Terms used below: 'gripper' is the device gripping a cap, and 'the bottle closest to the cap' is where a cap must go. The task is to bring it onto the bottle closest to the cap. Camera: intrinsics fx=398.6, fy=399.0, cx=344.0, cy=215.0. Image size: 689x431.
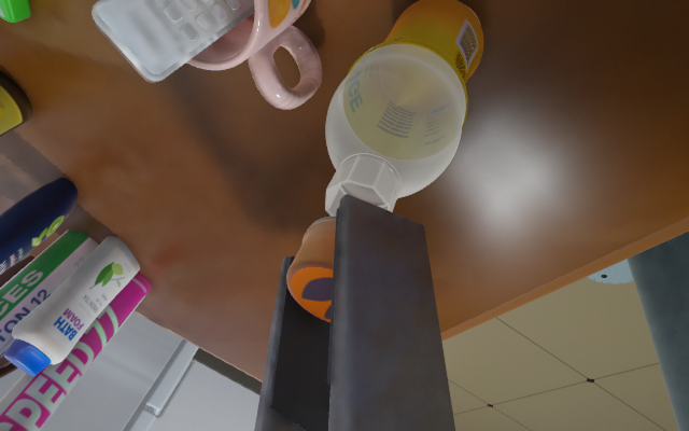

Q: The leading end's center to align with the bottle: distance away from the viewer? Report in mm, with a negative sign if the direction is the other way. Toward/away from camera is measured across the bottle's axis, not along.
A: 3.2
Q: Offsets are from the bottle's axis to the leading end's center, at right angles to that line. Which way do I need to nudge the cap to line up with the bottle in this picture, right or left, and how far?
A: Left, 3.8 mm
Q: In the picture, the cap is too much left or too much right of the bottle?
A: Too much right
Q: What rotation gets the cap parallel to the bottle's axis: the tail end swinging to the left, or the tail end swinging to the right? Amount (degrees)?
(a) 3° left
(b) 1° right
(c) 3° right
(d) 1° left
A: c
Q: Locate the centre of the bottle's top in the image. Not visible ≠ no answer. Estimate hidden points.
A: (357, 208)
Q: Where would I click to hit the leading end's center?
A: (350, 252)
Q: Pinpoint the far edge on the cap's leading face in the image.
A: (339, 279)
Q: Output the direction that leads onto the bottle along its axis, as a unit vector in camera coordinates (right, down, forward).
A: [0.29, -0.66, 0.70]
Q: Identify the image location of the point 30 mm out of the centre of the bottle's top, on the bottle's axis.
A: (333, 264)
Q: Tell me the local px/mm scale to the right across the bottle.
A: 2.5
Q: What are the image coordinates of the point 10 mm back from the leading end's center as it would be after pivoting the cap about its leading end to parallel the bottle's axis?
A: (342, 274)
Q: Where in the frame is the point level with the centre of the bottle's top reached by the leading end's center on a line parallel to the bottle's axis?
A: (368, 206)
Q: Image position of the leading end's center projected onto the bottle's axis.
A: (338, 253)
